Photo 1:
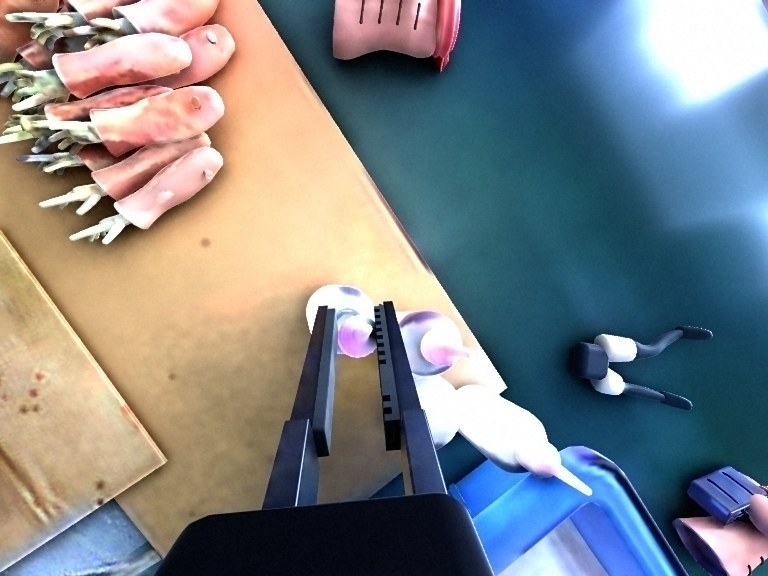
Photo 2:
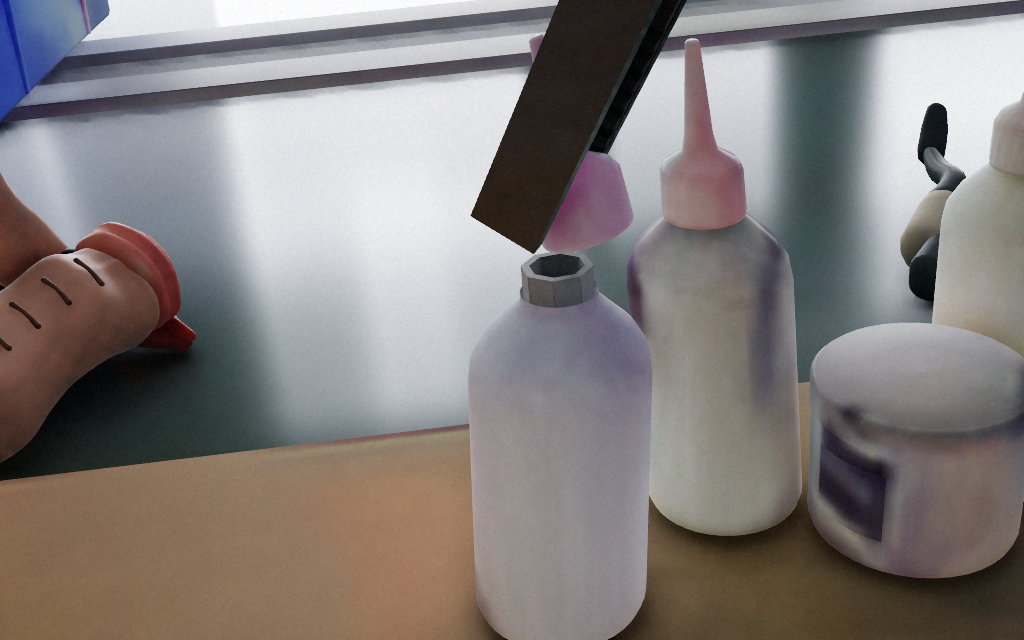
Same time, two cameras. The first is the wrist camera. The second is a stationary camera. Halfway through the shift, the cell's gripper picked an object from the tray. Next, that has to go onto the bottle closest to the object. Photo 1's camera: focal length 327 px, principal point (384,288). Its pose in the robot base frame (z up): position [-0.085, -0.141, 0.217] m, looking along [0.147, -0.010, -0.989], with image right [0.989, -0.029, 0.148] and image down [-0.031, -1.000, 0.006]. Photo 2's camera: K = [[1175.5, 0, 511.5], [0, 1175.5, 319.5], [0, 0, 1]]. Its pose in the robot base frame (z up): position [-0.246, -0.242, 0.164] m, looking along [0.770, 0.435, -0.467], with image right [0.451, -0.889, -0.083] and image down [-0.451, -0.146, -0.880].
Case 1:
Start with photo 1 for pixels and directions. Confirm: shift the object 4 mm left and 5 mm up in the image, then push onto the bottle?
No. Swing the object's tail end 14 degrees down in the image, pivoting on its leading end. Then make that move, and slide it straight on.
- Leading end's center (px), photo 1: (356,337)
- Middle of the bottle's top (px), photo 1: (347,325)
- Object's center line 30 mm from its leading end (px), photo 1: (364,329)
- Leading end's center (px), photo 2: (588,234)
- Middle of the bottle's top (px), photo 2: (556,265)
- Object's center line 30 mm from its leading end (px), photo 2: (542,65)
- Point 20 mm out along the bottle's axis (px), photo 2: (548,156)
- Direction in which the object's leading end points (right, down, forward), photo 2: [0.28, 0.90, 0.33]
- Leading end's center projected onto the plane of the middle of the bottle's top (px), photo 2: (590,260)
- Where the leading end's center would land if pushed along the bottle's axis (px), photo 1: (356,335)
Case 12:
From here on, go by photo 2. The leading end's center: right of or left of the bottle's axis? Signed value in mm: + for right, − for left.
+6
